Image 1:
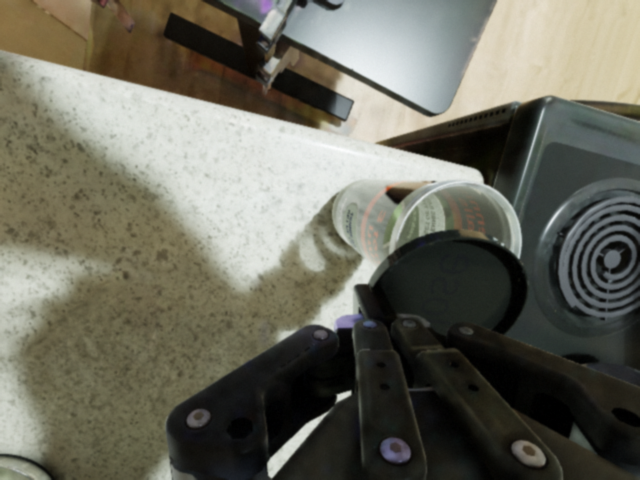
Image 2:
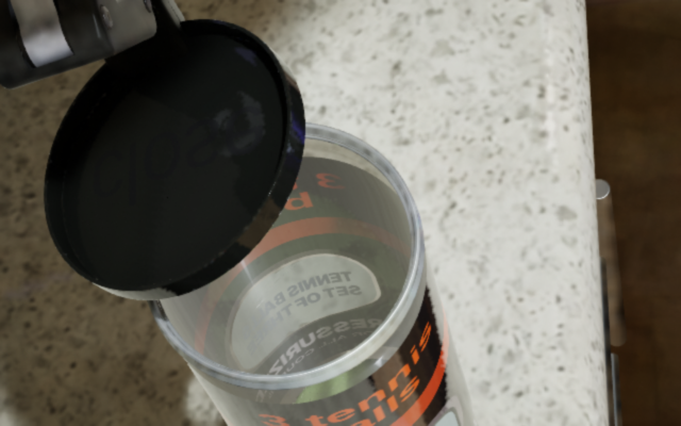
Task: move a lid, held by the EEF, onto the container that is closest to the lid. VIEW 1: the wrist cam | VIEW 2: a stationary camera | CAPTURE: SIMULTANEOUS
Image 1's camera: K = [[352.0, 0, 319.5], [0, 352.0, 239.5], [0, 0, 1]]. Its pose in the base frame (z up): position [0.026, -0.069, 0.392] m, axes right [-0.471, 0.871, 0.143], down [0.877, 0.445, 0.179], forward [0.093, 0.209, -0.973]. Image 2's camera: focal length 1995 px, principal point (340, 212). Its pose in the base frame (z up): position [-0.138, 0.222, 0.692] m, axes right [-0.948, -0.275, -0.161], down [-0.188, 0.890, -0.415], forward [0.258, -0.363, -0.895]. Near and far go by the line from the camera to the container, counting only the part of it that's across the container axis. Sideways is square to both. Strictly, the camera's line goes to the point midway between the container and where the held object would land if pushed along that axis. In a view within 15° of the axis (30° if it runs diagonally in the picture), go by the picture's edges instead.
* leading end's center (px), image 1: (440, 297)
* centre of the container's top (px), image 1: (459, 250)
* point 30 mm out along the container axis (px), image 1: (493, 264)
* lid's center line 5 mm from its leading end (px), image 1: (444, 303)
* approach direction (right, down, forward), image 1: [-0.14, -0.18, 0.97]
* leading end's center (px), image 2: (180, 164)
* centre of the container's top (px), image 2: (278, 246)
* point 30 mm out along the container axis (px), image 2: (256, 198)
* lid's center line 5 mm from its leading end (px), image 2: (169, 156)
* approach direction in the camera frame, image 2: [0.16, 0.42, 0.90]
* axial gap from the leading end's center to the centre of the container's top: 20.9 mm
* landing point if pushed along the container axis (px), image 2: (198, 197)
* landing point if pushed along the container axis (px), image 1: (422, 284)

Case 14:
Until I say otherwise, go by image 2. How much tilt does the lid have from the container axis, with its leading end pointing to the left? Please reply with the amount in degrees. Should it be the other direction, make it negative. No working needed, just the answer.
-18

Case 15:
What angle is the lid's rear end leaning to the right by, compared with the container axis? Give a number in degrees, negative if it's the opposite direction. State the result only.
-18

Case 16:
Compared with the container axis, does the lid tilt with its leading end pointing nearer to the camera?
yes

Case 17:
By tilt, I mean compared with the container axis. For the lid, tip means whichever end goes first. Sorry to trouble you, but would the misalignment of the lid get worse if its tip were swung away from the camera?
No

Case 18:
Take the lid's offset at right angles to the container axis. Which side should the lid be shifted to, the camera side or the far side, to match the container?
The camera side, 24.0 mm.

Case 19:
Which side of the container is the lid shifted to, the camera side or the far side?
The far side, 24.0 mm.

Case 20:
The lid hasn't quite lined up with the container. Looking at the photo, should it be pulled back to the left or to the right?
It should be pulled back to the right.

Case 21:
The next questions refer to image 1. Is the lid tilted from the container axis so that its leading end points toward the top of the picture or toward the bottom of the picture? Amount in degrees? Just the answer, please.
20 deg up
